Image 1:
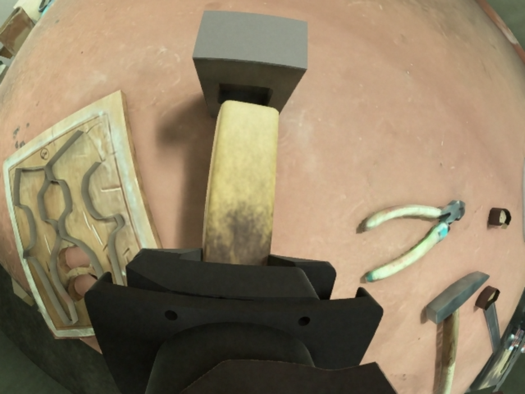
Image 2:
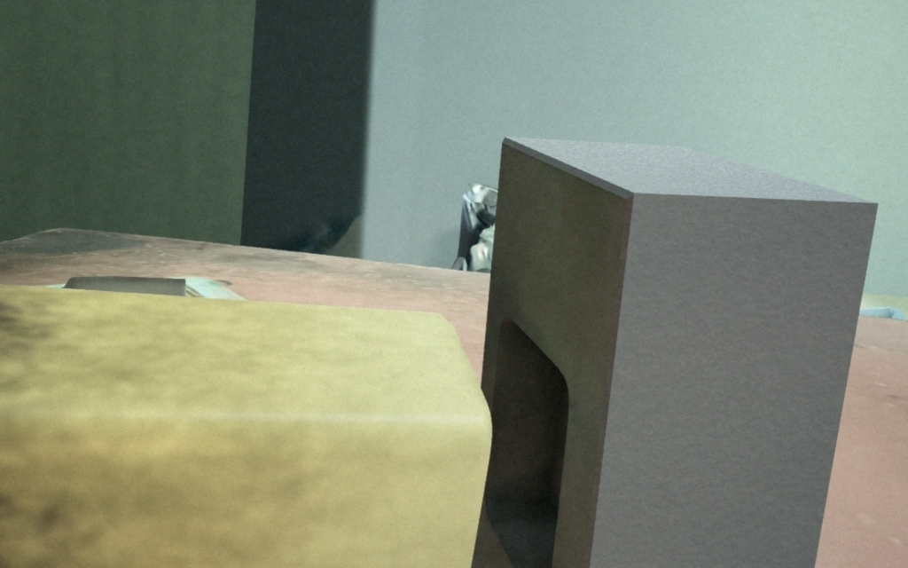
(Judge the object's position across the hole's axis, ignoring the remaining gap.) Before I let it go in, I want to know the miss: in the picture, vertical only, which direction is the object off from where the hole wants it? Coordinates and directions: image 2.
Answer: Down
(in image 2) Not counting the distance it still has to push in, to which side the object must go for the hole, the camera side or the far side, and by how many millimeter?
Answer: To the far side, 3.4 mm.
